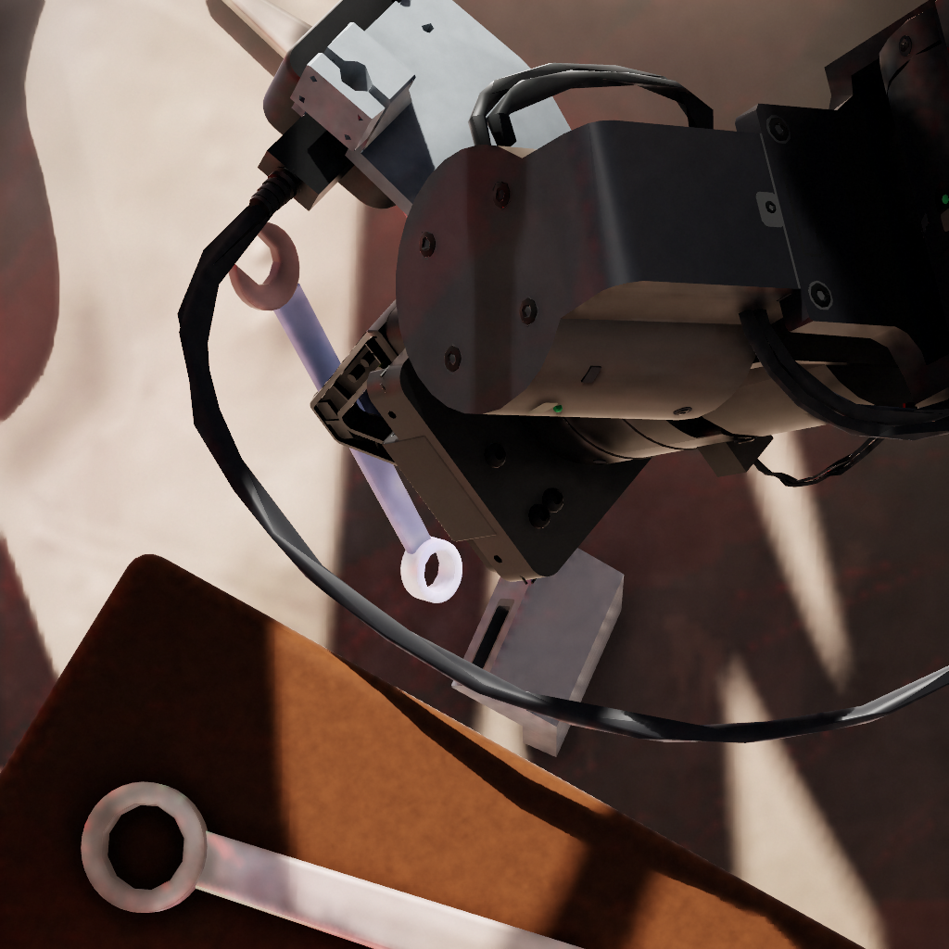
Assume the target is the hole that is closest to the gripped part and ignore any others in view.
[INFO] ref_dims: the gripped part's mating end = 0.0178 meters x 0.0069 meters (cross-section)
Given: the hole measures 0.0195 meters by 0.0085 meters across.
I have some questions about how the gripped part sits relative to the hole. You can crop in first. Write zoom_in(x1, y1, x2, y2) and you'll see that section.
zoom_in(210, 480, 530, 800)
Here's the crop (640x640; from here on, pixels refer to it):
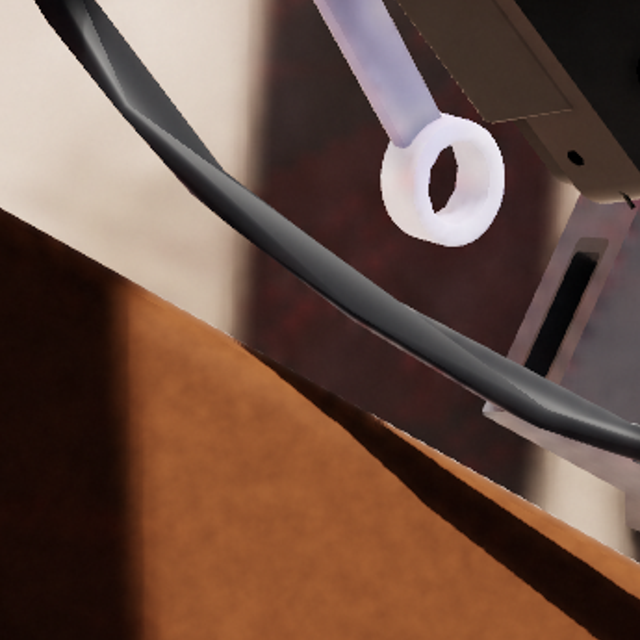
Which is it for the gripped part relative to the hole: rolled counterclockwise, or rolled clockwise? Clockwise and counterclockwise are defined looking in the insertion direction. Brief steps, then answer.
Across its leading end, its midline runs from (450, 251) to (490, 204)
Matched to the hole, that would run from (446, 250) to (493, 205)
So it's rolled about 8° counterclockwise
So: counterclockwise
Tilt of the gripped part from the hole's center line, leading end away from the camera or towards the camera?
away
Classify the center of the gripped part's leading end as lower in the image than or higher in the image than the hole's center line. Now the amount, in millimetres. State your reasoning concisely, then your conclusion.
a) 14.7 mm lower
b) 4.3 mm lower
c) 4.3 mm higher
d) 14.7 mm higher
Leading end at (470, 228), hole at (560, 315)
Gap along the axis ≈ 15.1 mm
Pushed straight in, it lands at (560, 278)
Its miss has a component of 31.9 px up in the image
Scale that way ≈ 7.38 px/mm
Offset = 31.9 / 7.38 = 4.3 mm
So: c
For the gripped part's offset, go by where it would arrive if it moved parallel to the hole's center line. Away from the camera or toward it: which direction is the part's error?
Away from the camera.
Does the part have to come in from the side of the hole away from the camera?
Yes
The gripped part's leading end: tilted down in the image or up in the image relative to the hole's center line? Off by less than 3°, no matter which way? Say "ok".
down
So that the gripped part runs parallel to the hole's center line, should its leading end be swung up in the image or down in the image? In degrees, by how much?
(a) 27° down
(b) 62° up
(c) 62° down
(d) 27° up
d
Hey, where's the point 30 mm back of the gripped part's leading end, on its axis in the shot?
(380, 60)
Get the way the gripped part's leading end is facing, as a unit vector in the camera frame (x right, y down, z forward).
[0.40, 0.76, 0.51]
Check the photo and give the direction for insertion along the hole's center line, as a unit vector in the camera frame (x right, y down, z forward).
[0.81, 0.47, 0.36]
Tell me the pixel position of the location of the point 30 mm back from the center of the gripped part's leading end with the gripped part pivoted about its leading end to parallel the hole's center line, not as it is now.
(288, 126)
